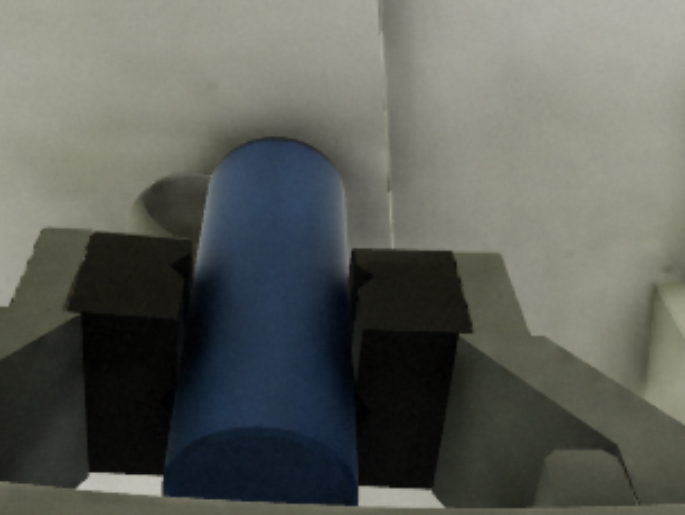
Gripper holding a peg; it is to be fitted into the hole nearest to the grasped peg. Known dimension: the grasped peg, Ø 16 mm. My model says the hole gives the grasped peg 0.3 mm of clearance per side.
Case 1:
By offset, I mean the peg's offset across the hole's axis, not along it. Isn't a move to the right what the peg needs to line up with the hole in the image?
No

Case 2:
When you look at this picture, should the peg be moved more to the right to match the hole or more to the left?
left

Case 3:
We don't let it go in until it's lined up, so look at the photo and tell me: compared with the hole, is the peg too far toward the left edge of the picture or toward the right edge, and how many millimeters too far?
Toward the right edge, 9.3 mm

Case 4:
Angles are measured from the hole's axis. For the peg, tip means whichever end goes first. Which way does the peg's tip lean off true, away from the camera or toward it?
Toward

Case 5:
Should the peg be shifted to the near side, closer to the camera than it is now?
No

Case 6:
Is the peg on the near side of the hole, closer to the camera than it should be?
Yes

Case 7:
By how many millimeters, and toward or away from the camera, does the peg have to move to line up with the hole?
7.3 mm away from the camera.
